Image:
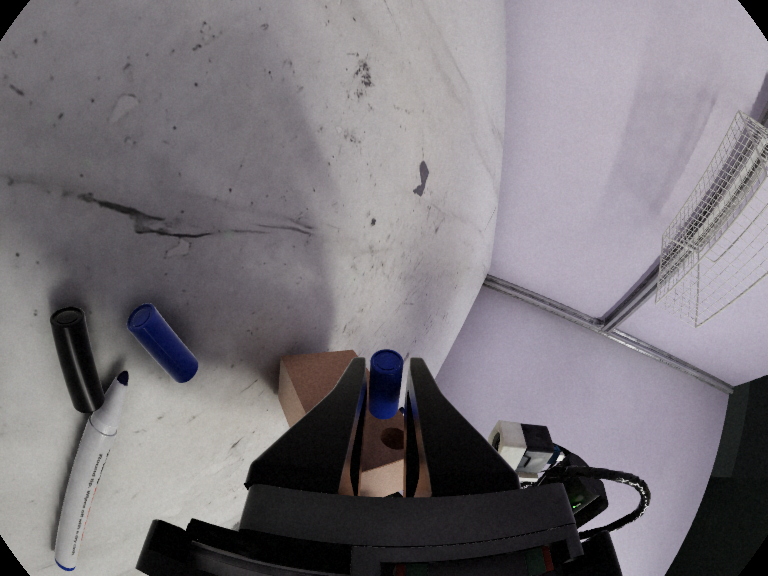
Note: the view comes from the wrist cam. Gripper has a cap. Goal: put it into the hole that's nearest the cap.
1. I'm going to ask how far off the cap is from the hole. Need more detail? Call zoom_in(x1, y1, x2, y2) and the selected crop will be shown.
zoom_in(290, 290, 470, 470)
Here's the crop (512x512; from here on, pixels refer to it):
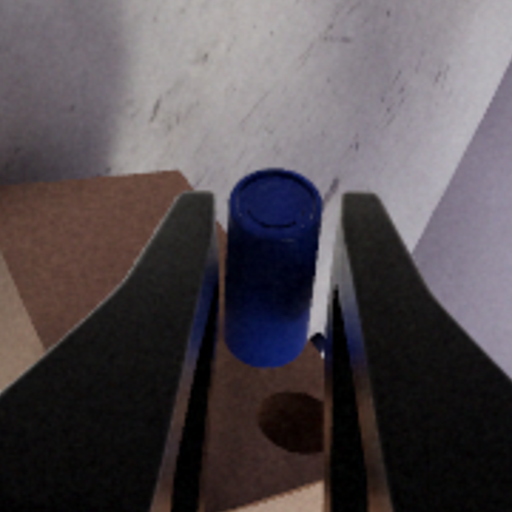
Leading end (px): [265, 332]
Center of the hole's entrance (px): [298, 421]
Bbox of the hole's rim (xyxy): [256, 391, 339, 454]
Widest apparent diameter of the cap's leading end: 85 px
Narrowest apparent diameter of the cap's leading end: 71 px
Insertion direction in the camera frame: [-0.23, 0.91, 0.35]
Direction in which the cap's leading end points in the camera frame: [-0.04, 0.80, 0.60]
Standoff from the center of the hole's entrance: 15 mm
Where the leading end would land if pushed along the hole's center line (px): [244, 393]
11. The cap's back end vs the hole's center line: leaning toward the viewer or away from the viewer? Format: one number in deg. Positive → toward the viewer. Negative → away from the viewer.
+18.0
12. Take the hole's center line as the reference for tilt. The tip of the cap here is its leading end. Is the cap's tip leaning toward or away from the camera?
It's leaning away from the camera.
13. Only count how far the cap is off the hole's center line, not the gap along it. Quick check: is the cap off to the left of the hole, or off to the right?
It's off to the left.
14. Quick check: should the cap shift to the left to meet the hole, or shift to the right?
It should shift to the right.
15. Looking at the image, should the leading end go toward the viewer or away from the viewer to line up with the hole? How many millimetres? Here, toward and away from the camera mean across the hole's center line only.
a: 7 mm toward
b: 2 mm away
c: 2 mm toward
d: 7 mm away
c
